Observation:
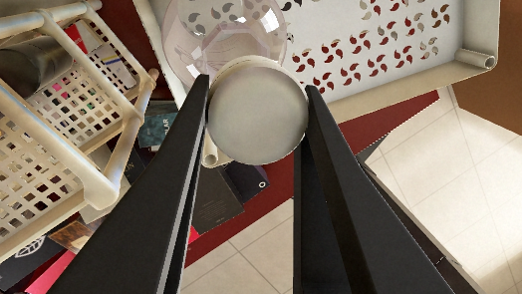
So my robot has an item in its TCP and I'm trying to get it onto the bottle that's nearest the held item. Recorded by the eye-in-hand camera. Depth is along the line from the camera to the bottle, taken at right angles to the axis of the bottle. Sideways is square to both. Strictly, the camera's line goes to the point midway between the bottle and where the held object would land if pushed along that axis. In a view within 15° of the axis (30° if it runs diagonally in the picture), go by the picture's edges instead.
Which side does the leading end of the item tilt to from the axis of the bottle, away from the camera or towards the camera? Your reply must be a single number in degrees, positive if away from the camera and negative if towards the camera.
+11
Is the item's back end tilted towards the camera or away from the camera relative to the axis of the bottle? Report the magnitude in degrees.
11° towards
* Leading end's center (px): (252, 98)
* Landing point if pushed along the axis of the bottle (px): (249, 92)
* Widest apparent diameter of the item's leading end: 86 px
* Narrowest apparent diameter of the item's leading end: 84 px
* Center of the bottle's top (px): (237, 63)
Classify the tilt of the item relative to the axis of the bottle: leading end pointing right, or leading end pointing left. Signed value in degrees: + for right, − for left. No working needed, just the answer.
+1
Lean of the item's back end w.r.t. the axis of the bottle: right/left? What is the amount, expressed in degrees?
1° left
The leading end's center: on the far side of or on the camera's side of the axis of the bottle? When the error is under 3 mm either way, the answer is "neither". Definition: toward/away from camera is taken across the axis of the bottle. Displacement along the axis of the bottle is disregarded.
Far side
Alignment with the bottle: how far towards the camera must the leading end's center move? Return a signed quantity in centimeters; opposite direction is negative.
+1.27
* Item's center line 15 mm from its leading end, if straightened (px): (260, 114)
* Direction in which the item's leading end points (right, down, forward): [-0.13, -0.18, 0.98]
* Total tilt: 11°
